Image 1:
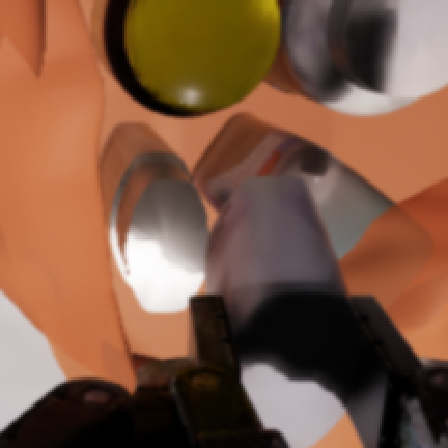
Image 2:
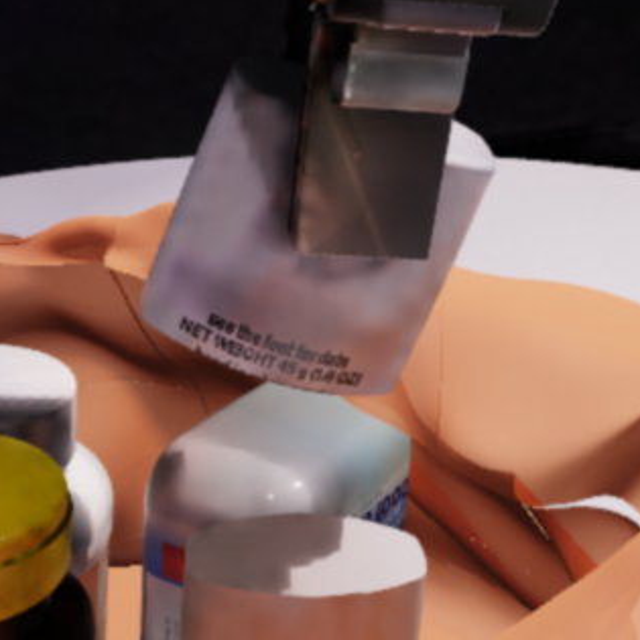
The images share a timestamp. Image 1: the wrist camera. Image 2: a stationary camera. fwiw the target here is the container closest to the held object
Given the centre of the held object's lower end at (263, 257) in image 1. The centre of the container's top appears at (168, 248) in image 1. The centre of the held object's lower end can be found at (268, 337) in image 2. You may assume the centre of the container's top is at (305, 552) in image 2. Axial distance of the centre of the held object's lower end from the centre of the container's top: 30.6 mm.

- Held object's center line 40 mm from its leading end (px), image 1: (287, 363)
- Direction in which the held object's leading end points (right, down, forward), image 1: [0.04, -0.61, 0.80]
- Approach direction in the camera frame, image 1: [-0.06, -0.35, 0.93]
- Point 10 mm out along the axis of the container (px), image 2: (310, 500)
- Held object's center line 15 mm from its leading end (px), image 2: (300, 265)
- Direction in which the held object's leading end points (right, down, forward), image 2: [-0.37, 0.84, 0.39]
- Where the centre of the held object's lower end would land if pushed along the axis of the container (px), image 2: (258, 490)
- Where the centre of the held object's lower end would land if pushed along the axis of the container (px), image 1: (236, 225)
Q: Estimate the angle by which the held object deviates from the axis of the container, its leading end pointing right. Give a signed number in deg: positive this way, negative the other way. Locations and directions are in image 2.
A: -17
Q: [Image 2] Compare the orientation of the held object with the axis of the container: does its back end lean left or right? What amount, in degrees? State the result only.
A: Right, 17°
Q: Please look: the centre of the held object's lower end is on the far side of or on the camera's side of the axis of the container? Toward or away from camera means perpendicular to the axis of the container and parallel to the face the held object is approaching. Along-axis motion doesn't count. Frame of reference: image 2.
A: Far side
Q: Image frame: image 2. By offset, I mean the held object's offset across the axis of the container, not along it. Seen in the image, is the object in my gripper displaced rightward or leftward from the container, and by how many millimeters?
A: Leftward, 9.1 mm
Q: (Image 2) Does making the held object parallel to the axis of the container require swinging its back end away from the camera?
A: Yes
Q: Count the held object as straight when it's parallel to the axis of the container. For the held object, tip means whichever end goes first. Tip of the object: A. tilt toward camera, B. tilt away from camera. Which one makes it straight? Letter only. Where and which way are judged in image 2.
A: A
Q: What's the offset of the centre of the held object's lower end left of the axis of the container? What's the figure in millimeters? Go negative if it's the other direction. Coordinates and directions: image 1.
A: -19.6
